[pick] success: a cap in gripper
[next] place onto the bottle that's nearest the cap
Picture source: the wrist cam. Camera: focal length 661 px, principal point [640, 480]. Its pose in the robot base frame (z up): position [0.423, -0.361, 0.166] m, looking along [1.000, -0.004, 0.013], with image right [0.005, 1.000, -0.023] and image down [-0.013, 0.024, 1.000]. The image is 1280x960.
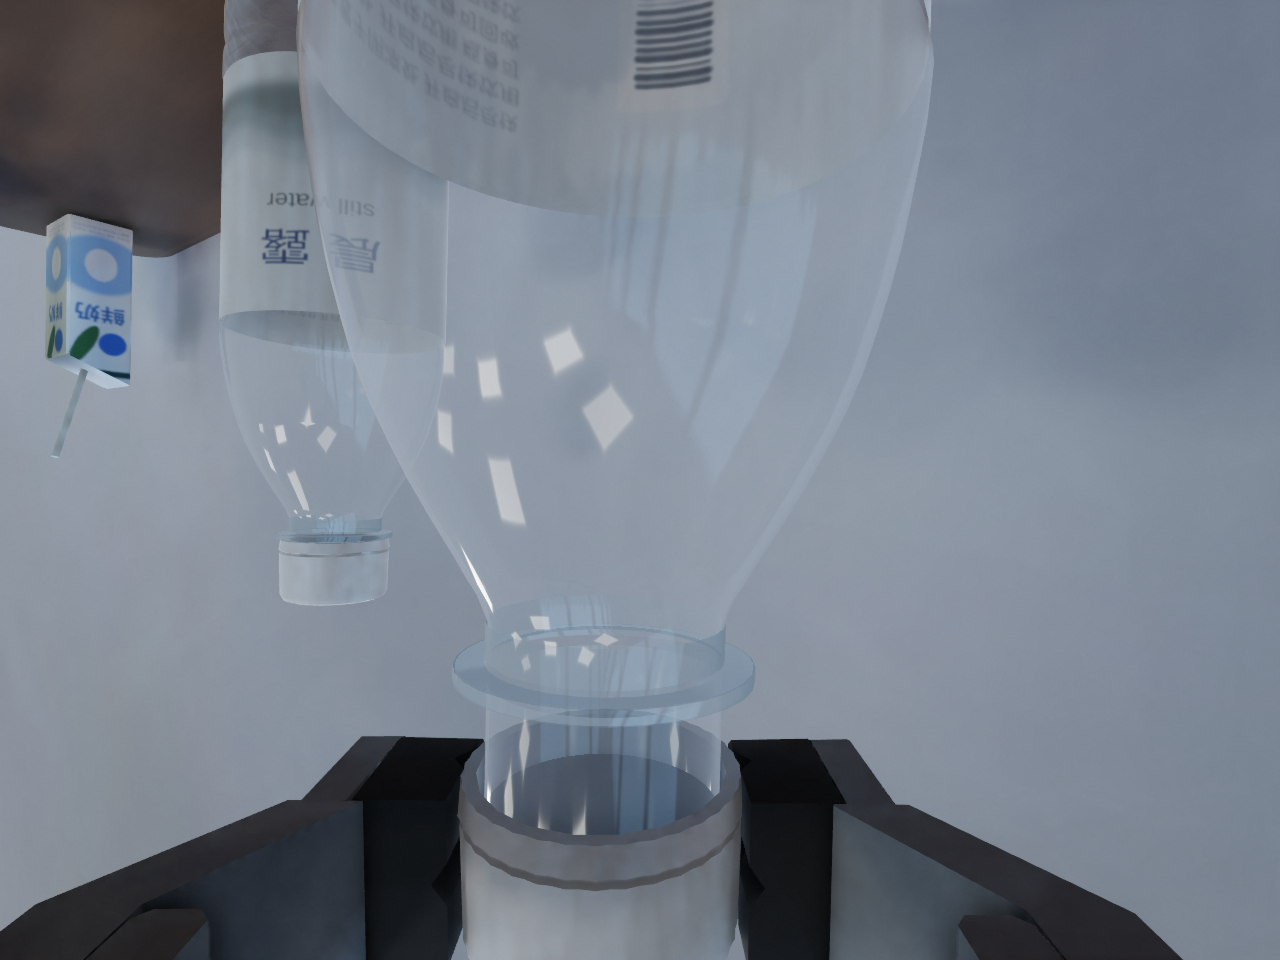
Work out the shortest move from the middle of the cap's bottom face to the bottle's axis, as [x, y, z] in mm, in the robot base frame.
[0.1, 0.1, 0.0]
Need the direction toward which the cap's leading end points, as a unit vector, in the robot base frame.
[-0.04, -0.01, -1.00]
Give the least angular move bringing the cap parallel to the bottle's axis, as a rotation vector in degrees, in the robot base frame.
[1, -2, 0]
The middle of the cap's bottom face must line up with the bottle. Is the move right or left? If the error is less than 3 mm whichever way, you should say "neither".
neither
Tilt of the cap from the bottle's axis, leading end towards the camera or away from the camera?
towards
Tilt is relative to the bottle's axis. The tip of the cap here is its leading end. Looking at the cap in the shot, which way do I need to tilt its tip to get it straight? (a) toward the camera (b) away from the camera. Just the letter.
b
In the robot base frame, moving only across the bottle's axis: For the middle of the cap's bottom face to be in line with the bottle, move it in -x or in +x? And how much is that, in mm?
0.1 mm +x
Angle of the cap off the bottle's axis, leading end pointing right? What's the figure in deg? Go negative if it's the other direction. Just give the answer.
-1
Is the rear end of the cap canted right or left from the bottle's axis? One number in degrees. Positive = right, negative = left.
+1
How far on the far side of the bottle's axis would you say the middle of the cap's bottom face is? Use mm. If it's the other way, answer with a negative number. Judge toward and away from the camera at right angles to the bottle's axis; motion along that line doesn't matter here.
-0.1
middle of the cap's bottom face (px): [602, 763]
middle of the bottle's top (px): [605, 675]
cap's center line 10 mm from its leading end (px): [601, 849]
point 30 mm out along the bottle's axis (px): [599, 940]
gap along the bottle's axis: 9.9 mm
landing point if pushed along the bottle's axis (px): [604, 675]
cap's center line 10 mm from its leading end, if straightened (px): [600, 851]
